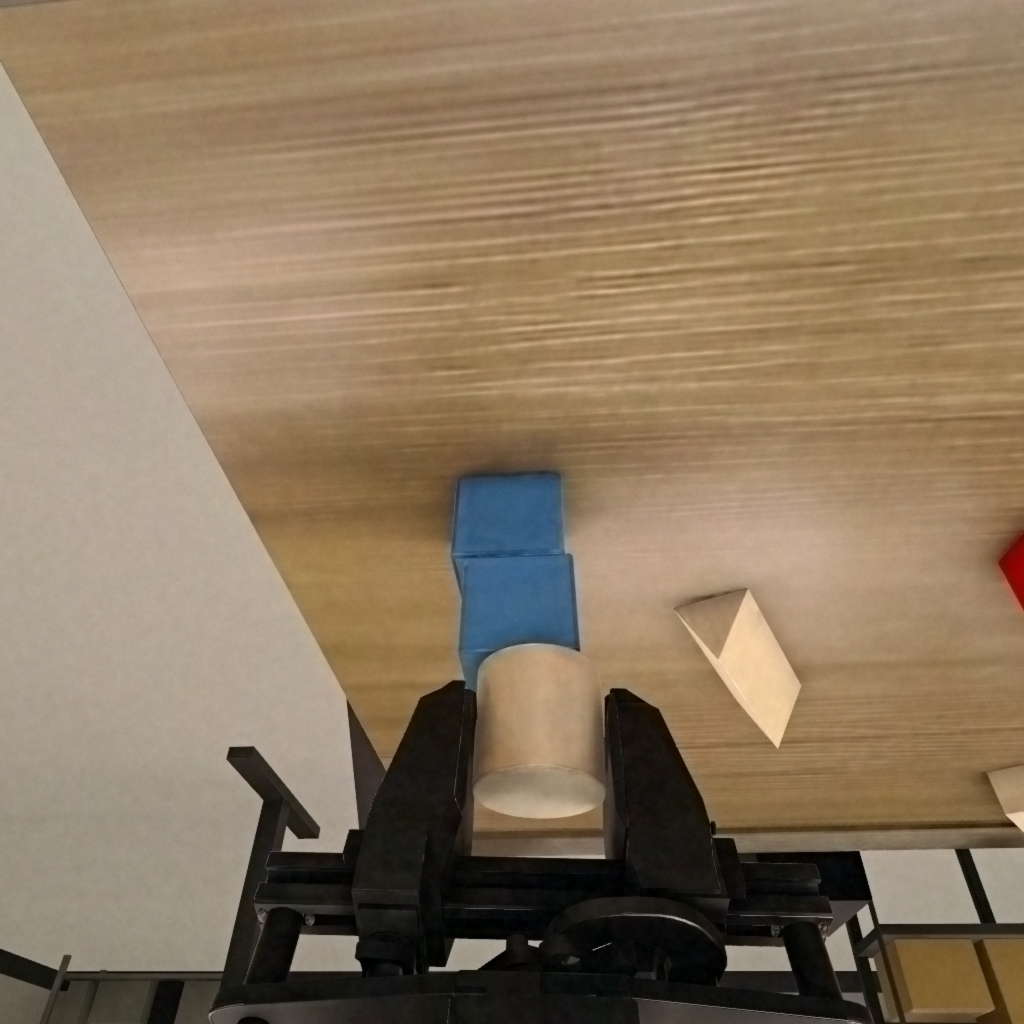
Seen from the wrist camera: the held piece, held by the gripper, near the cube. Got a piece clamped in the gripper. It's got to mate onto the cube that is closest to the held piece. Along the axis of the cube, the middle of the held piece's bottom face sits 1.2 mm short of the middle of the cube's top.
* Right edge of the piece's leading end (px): (600,675)
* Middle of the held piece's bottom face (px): (539,674)
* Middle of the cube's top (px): (522,680)
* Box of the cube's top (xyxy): [456, 648, 581, 707]
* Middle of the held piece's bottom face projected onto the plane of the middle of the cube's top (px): (538,670)
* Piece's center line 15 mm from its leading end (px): (538,733)
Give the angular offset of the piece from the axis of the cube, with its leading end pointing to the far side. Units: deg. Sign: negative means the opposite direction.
0
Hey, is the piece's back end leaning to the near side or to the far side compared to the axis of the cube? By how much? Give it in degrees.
0°
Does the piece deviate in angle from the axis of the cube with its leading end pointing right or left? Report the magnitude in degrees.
1° right
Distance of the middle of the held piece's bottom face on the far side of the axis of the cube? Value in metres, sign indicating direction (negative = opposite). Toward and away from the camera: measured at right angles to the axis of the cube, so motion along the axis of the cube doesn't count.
-0.005
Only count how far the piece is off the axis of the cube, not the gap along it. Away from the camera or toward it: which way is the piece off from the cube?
toward
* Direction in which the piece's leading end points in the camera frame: [0.03, -0.75, 0.66]
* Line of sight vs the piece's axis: 61°
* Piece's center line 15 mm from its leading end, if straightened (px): (539,733)
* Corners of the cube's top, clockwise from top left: (456,651), (580,648), (581,705), (470,707)
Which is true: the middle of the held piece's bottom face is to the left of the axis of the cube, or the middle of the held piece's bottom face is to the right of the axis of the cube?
Right
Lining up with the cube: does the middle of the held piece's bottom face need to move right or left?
Left
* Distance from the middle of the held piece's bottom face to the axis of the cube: 0.006 m
